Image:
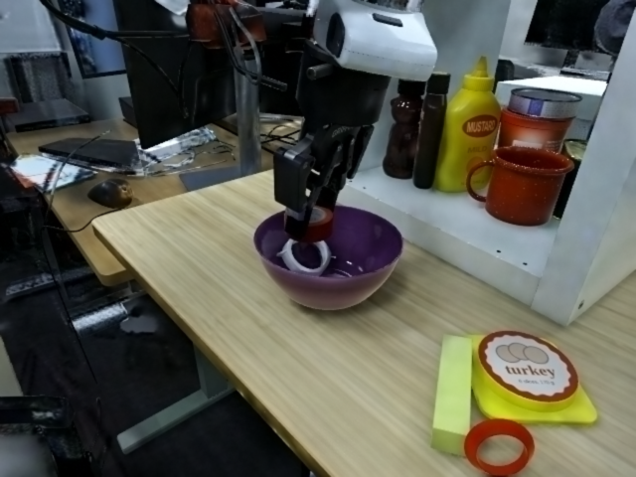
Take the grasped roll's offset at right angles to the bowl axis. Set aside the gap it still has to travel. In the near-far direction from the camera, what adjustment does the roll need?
Move it nearer the camera.
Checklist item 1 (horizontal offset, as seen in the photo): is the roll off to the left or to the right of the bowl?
Left
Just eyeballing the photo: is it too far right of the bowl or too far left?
It's too far left.
